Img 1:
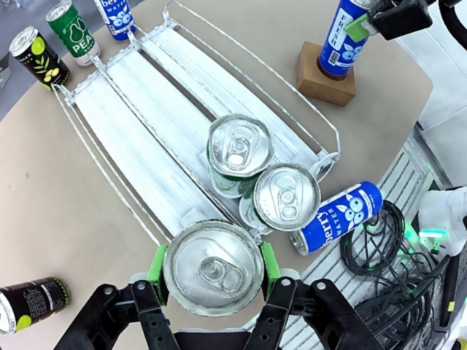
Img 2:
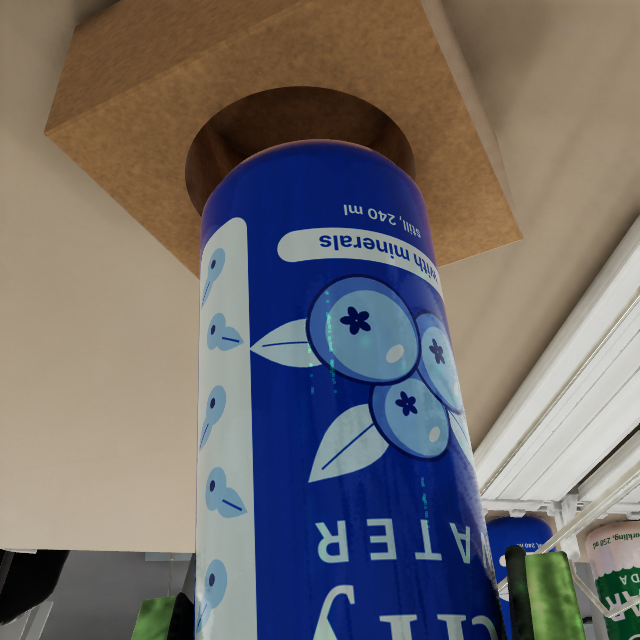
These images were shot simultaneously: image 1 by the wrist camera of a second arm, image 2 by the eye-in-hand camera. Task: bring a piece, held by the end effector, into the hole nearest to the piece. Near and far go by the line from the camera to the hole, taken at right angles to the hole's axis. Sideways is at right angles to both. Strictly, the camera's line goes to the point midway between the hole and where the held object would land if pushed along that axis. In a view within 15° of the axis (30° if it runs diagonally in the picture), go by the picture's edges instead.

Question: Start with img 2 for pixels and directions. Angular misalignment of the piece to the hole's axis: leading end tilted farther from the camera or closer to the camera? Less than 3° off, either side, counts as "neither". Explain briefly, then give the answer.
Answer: If it were straight, the piece would be seen about 45° from end-on
It's seen about 51° from end-on
Its tail end leans 51 - 45 = 6° farther from the camera, so its leading end points closer to the camera
=> Closer

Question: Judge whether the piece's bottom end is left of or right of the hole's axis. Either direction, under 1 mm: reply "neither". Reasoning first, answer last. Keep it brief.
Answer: Leading end at (312,208), hole at (300,183)
Gap along the axis ≈ 8.4 mm
Pushed straight in, it lands at (311,183)
Its miss has a component of 10.9 px right
Scale that way ≈ 4.13 px/mm
Offset = 10.9 / 4.13 = 2.6 mm
=> Right

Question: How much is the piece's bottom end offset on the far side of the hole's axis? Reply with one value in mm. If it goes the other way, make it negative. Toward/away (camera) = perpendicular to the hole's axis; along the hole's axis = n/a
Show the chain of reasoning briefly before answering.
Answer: Img 2: leading end at (312,208), hole at (300,183)
Img 1: leading end at (333,64), hole at (332,66)
Let g be the gap along the axis, d the offset away from img 2's camera, and s the offset to the right in img 2
s ≈ 2.6 mm
In img 2 it looks 5.9 mm out along the axis: 0.69 g + 0.73 d - 0.01 s = 5.9
In img 1 it looks -0.3 mm across the axis (right is positive): -1.0 d - 0.03 s = -0.3
Solving: g = 8.4 mm, d = 0.2 mm
=> +0.2
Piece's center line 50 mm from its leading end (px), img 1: (344,42)
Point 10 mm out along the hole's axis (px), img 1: (334,63)
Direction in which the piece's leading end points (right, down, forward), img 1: [0.04, 0.24, 0.97]
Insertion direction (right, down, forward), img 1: [-0.06, 0.21, 0.98]
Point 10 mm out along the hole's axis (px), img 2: (301,213)
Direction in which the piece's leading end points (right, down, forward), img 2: [-0.07, -0.86, 0.51]
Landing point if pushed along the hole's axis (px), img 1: (331,67)

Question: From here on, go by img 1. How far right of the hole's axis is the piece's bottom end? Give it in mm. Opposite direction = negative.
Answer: -0.4
